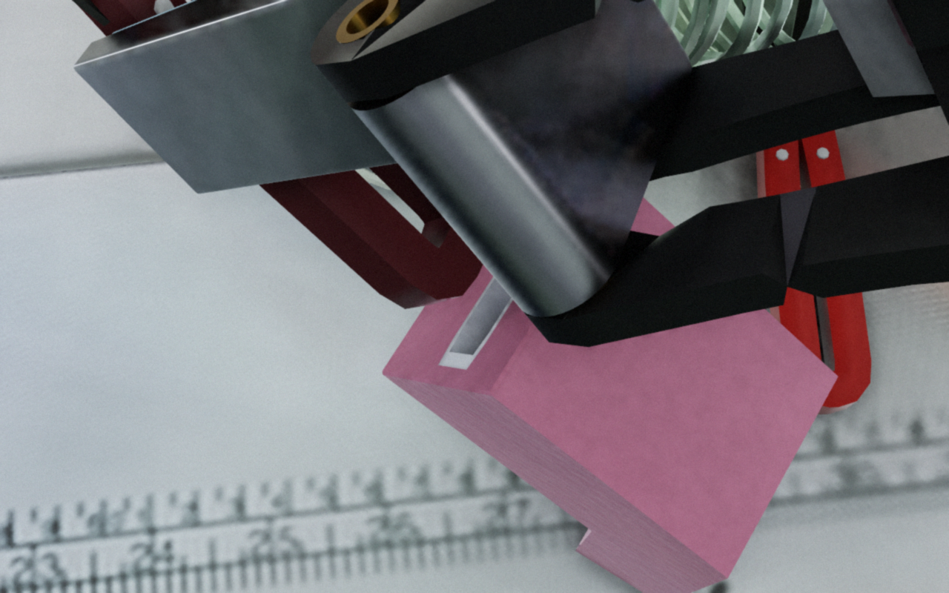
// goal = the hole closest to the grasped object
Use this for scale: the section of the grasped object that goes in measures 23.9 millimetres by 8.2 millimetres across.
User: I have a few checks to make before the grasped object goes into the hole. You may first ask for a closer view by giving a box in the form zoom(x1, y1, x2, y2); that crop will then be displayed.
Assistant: zoom(270, 80, 660, 470)
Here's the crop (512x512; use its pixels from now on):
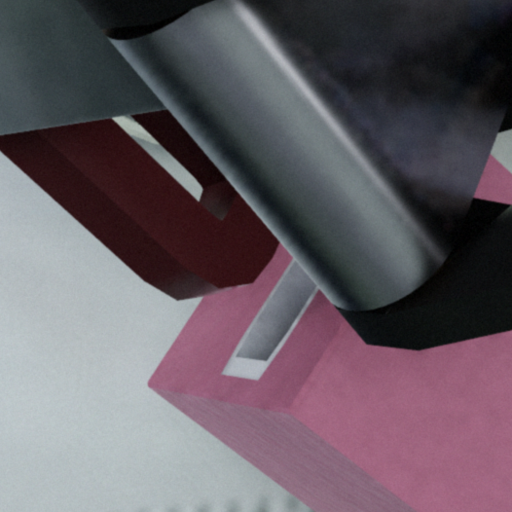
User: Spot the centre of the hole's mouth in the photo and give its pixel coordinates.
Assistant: (305, 272)
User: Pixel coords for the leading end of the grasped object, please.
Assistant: (258, 249)
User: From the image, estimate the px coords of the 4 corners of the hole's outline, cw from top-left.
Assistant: (340, 190), (379, 188), (268, 361), (233, 356)
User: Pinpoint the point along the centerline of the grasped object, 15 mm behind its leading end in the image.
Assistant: (173, 166)
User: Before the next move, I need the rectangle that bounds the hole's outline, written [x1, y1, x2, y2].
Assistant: [233, 188, 379, 361]
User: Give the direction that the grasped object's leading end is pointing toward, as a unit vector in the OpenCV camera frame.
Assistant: [0.64, 0.61, 0.46]
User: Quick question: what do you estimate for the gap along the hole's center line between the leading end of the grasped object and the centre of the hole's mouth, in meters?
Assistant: 0.0069
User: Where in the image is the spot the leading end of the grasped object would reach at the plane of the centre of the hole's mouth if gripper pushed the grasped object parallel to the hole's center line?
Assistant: (300, 283)
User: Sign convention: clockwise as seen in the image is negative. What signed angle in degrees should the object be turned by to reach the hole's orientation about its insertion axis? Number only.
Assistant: -20
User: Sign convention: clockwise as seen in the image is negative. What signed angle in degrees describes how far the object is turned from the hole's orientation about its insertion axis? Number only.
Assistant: 20
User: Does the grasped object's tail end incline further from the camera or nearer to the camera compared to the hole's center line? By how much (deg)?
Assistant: 5 degrees nearer
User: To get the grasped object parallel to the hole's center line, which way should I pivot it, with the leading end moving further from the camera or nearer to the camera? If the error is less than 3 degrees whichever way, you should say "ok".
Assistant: nearer
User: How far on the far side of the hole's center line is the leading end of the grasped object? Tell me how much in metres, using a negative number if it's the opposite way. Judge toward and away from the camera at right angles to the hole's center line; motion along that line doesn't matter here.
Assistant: -0.0007
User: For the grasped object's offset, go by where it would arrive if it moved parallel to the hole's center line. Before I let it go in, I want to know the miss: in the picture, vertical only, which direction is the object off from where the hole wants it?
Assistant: Down
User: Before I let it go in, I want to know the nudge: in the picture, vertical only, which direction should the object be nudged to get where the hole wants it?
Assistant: Up
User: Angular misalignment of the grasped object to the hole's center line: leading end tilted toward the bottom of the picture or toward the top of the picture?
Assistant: down
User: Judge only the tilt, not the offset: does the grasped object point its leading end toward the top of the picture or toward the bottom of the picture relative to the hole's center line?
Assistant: down
